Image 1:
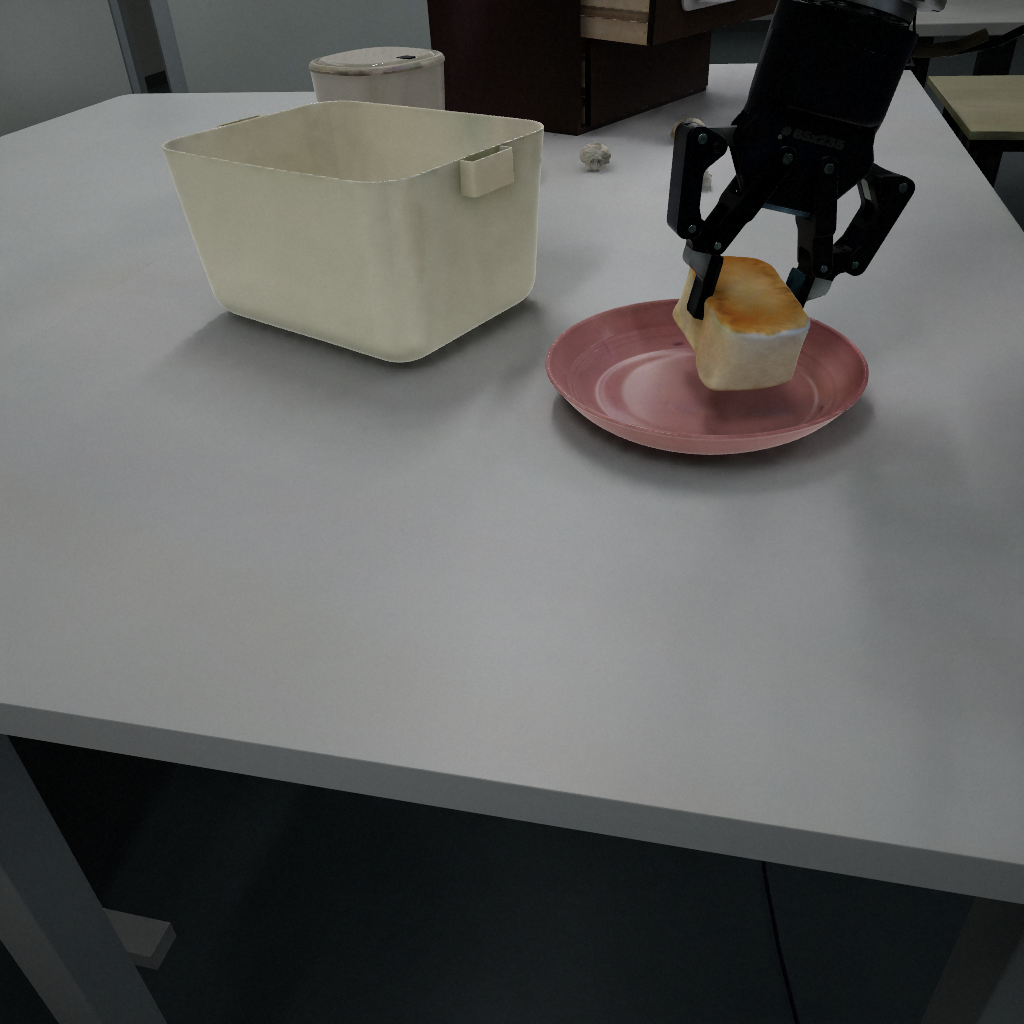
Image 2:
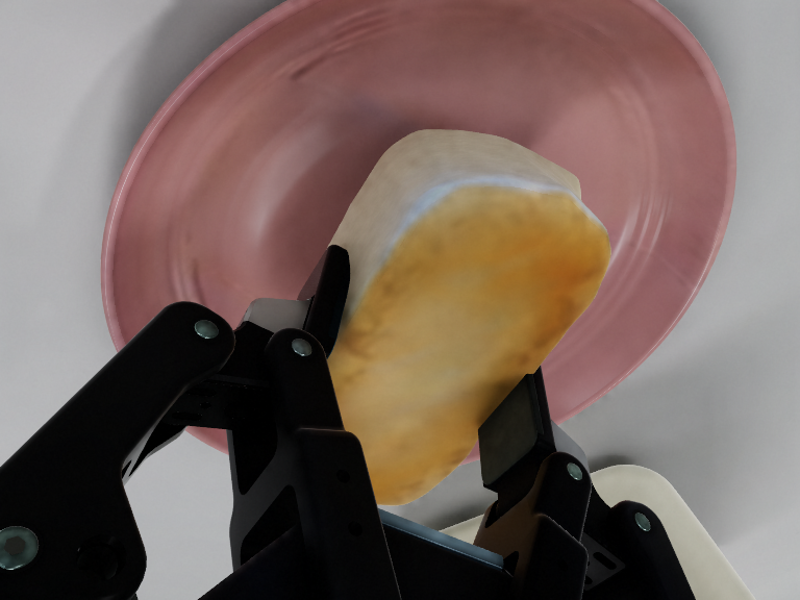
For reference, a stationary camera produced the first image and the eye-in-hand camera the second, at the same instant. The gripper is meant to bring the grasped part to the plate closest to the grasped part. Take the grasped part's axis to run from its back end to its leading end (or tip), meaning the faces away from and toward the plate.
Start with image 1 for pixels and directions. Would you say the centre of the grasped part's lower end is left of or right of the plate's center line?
Right

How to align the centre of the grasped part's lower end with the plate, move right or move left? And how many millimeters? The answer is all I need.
17 mm left

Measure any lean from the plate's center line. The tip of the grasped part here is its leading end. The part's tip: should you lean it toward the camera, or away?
toward

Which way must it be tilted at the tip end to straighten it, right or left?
right

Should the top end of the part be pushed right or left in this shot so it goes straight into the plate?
Left.

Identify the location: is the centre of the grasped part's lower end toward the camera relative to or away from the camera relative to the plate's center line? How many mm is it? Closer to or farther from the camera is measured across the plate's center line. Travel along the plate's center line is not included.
4 mm away

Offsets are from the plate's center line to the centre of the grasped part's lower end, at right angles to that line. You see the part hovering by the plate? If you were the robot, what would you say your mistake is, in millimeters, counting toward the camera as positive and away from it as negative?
-4 mm
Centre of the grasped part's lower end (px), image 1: (731, 346)
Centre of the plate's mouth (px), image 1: (702, 357)
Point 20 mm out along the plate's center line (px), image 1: (705, 328)
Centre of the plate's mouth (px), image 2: (442, 296)
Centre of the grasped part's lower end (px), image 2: (404, 292)
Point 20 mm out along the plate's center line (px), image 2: (461, 339)
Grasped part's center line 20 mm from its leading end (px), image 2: (420, 333)
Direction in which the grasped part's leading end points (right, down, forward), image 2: [-0.22, -0.57, 0.79]
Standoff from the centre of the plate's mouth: 7 mm
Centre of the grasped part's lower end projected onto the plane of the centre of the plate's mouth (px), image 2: (399, 278)
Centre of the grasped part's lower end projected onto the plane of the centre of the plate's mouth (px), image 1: (730, 356)

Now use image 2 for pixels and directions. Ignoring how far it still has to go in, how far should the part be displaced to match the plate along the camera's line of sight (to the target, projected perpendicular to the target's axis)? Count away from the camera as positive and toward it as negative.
+14 mm
